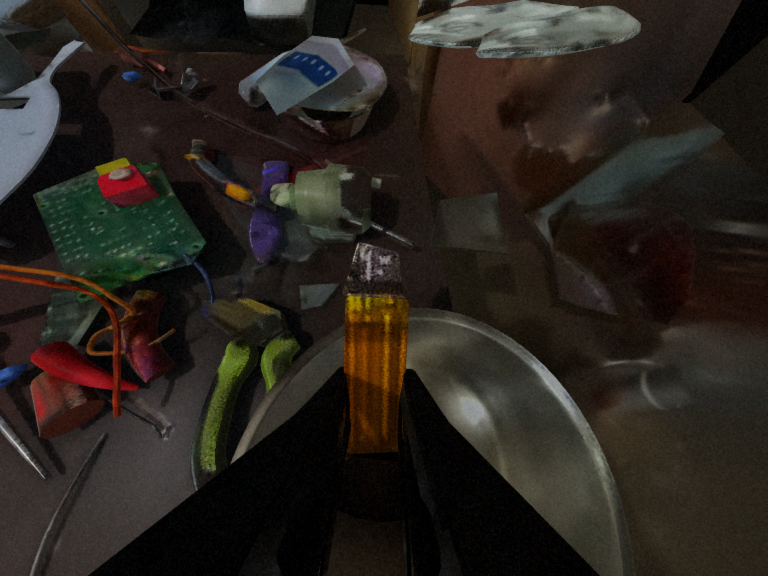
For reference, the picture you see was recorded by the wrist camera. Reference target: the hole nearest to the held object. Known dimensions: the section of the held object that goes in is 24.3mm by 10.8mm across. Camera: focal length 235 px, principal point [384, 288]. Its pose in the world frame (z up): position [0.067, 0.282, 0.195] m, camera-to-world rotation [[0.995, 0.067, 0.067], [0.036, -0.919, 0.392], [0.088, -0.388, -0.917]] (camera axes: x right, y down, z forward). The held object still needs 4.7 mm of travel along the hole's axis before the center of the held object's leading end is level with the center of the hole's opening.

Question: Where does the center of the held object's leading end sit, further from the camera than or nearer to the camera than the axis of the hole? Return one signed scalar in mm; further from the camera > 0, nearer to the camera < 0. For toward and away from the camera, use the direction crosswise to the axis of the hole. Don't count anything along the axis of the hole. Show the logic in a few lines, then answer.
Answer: Leading end at [370, 444], hole at [379, 447]
Gap along the axis ≈ 4.7 mm
Pushed straight in, it lands at [369, 454]
Its miss has a component of 8.0 px nearer to the camera
Scale that way ≈ 1.77 px/mm
Offset = 8.0 / 1.77 = 4.5 mm
=> -4.5

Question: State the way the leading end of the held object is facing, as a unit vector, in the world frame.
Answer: [0.00, -0.87, -0.50]

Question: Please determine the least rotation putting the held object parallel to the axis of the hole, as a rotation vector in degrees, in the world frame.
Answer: [-3, 0, 0]

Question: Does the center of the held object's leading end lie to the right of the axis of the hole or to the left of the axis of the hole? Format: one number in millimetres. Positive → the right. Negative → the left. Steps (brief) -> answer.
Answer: Leading end at [370, 444], hole at [379, 447]
Gap along the axis ≈ 4.7 mm
Pushed straight in, it lands at [369, 454]
Its miss has a component of 9.5 px to the left
Scale that way ≈ 2.33 px/mm
Offset = 9.5 / 2.33 = 4.1 mm
=> -4.1

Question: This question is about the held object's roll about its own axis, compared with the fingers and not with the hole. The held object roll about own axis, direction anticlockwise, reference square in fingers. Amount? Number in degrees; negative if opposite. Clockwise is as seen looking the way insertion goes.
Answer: 4

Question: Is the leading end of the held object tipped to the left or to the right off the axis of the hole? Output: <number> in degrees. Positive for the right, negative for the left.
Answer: 0

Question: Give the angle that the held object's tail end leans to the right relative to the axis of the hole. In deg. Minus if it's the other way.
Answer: 0

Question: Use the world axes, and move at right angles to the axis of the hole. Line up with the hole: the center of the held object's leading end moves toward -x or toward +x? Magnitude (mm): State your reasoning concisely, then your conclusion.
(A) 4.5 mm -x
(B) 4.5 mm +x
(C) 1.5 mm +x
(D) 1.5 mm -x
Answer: Move to the right ≈ 4.1 mm, along [1.00, -0.04, 0.07]
Move further from the camera ≈ 4.5 mm, along [0.08, 0.45, -0.89]
x: 4.1 × 1.0 + 4.5 × 0.08 = 4.5 mm
=> B

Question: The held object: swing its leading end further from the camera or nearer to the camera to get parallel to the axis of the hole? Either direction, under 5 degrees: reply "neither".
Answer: neither

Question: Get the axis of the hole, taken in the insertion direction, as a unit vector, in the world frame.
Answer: [0.00, -0.89, -0.45]

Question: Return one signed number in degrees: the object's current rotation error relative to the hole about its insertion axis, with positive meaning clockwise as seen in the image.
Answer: -7
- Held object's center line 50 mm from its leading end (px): [379, 328]
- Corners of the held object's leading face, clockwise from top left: [344, 434], [395, 435], [398, 455], [342, 454]
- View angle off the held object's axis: 50 degrees
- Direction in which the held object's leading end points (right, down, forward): [-0.08, 0.99, 0.11]
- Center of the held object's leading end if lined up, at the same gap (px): [380, 437]
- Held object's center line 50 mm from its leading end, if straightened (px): [378, 326]
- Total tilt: 3 degrees
